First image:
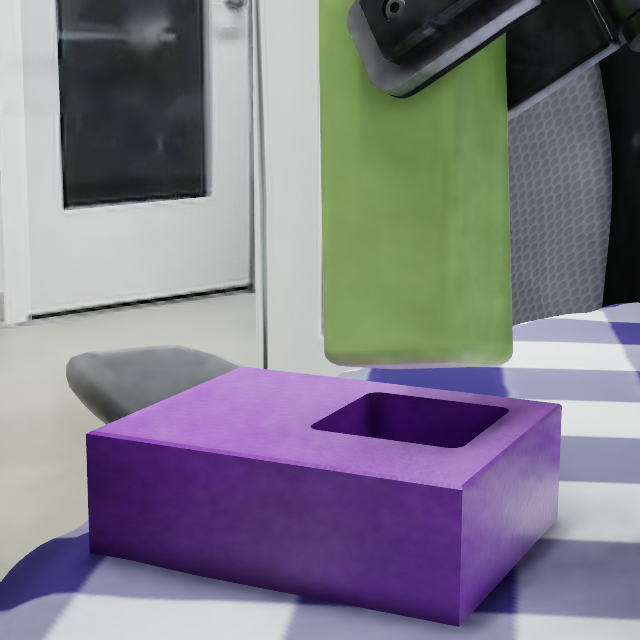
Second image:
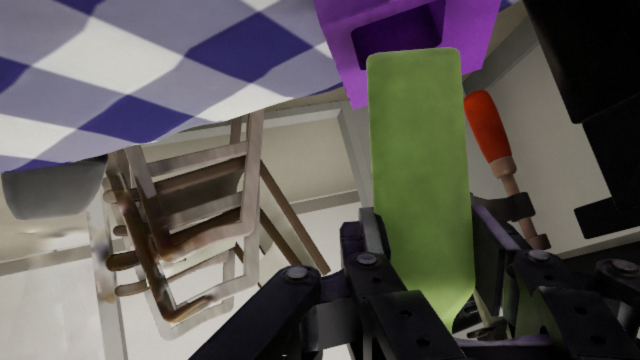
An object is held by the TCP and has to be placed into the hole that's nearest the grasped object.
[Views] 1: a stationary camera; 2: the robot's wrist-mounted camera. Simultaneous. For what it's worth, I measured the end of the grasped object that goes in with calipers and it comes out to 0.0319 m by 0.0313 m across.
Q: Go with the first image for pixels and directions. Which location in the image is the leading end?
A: (420, 366)
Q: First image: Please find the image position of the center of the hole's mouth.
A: (412, 418)
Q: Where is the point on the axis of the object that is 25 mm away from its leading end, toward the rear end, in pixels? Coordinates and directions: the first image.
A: (418, 248)
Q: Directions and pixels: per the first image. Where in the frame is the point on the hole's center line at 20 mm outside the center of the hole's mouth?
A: (413, 326)
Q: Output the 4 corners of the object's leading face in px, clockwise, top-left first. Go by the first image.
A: (322, 366), (456, 361), (514, 365), (389, 370)
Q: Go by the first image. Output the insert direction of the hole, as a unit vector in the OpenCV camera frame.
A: [0.00, 0.98, 0.20]
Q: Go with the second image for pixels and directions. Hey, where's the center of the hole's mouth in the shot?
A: (399, 38)
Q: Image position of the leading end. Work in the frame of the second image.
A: (409, 62)
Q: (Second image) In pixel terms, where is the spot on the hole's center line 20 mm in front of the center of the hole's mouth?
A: (414, 84)
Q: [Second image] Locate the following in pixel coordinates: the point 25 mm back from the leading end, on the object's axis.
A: (413, 128)
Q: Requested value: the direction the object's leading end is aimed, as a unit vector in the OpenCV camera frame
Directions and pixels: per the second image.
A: [-0.04, -1.00, 0.09]
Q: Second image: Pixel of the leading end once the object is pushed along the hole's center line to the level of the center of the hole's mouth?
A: (400, 35)
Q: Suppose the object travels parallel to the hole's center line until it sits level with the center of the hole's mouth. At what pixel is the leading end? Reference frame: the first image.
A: (419, 419)
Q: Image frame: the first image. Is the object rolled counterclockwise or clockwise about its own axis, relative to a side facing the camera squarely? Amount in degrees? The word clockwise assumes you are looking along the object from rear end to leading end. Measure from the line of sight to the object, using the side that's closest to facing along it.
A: 25° clockwise
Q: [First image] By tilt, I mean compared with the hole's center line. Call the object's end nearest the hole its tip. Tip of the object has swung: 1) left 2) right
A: 2
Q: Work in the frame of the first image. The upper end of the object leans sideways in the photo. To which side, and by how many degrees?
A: Left, 2°
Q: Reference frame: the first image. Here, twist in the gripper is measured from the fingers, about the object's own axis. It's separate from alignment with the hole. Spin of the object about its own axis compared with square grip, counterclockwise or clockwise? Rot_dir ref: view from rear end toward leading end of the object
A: Counterclockwise
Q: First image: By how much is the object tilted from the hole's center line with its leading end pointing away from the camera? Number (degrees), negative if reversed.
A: -15
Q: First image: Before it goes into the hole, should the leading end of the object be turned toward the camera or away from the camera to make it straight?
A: away
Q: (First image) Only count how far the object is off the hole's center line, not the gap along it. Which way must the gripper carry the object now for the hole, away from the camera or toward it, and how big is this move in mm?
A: Away from the camera, 1.1 mm.
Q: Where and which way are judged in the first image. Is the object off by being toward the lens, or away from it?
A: Toward the lens, 1.1 mm.
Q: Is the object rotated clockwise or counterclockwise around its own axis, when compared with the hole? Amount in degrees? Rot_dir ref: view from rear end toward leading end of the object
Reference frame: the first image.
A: 4° clockwise
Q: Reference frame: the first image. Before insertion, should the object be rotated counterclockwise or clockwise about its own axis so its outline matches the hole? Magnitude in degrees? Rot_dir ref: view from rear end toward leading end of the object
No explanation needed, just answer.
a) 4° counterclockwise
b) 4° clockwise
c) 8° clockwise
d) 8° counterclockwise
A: a
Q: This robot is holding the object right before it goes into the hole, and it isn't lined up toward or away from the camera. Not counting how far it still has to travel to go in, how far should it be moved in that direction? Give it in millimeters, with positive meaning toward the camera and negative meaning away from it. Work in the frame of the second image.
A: -1.8 mm
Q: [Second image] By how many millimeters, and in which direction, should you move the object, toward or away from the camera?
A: 1.8 mm away from the camera
